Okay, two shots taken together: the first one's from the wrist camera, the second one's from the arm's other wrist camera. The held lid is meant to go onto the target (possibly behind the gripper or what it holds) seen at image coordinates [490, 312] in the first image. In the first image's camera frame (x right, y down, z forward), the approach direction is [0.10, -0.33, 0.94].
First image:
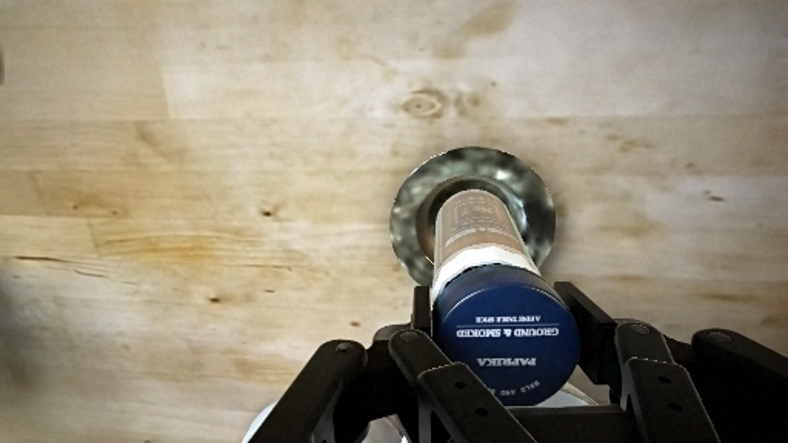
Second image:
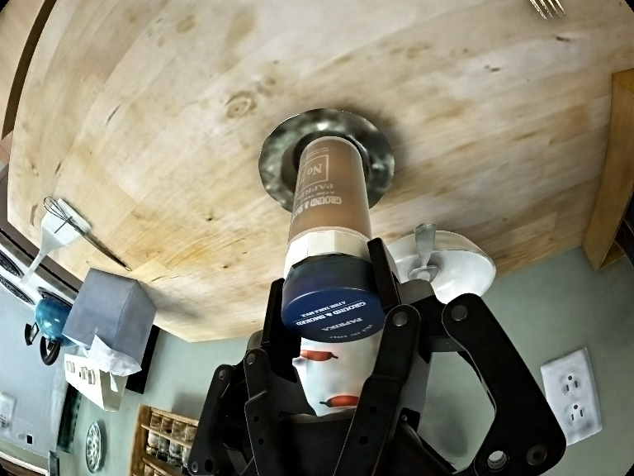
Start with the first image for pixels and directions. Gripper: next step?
Swing the held lid's back end 5.0° left and 3.3° away from the camera, pivoting on its leading end. Shift the held lid 0.9 mm left and 3.4 mm towards the camera. Then guide it straight on.
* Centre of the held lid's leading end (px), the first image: [496, 327]
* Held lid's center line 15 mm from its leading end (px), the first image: [505, 349]
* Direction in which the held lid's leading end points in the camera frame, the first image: [0.04, -0.26, 0.97]
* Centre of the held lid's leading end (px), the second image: [336, 292]
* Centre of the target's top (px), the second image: [330, 280]
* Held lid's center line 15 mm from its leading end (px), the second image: [337, 319]
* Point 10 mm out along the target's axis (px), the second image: [330, 298]
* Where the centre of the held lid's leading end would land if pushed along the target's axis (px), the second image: [336, 281]
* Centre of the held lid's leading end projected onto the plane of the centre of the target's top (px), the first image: [494, 319]

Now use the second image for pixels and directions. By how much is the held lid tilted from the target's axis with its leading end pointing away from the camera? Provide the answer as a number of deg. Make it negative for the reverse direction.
5.8
